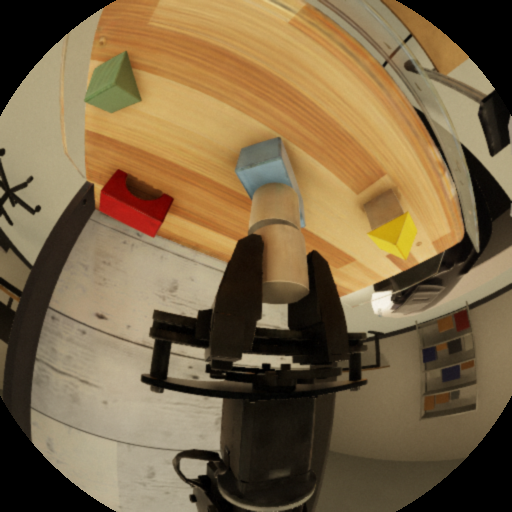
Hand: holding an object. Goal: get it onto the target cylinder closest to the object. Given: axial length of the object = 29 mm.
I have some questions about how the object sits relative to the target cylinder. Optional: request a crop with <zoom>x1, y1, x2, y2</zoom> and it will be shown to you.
<zoom>200, 160, 340, 300</zoom>
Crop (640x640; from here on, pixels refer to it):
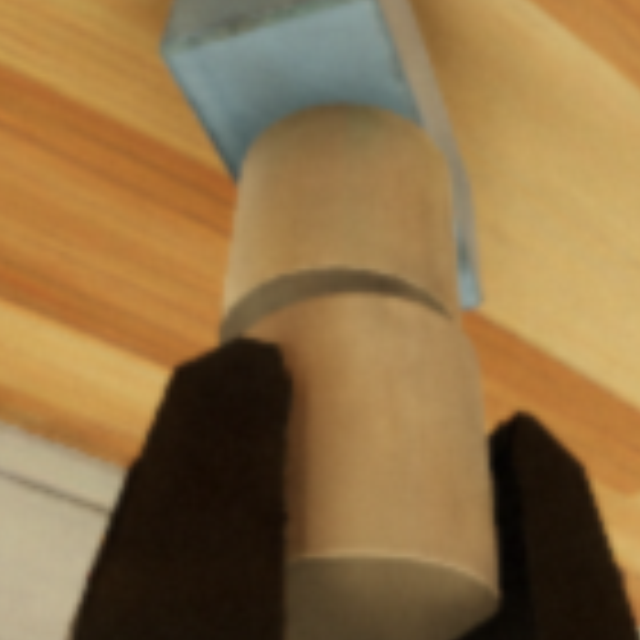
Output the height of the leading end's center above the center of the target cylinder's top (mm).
3.2 mm
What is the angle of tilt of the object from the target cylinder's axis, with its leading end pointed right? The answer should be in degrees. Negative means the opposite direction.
-2
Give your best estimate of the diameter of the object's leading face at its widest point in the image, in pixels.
247 px
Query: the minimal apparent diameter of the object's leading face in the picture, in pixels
148 px
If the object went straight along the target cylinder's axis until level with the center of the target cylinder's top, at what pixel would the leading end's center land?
(355, 350)
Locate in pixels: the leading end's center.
(354, 372)
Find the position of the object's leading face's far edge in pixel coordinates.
(351, 438)
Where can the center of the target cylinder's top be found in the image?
(340, 351)
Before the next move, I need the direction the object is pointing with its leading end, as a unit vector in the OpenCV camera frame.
[0.05, -0.85, 0.53]
